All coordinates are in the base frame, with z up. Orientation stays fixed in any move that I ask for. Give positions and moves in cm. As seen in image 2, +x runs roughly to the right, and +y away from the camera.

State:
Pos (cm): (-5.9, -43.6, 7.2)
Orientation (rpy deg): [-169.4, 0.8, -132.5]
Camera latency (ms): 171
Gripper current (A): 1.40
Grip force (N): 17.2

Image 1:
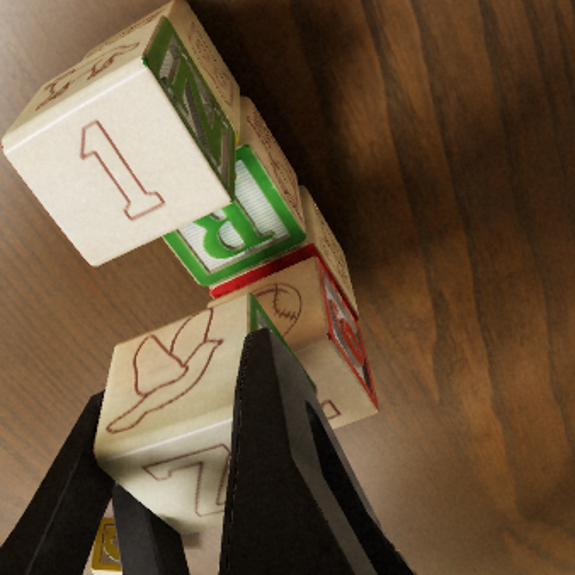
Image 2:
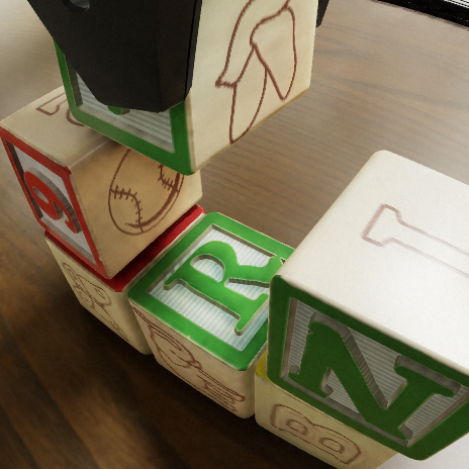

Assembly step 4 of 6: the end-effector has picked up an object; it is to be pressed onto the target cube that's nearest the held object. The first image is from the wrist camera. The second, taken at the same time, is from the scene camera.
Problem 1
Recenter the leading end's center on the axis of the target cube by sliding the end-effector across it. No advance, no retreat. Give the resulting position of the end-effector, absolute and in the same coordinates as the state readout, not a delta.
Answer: (-5.5, -44.9, 7.2)
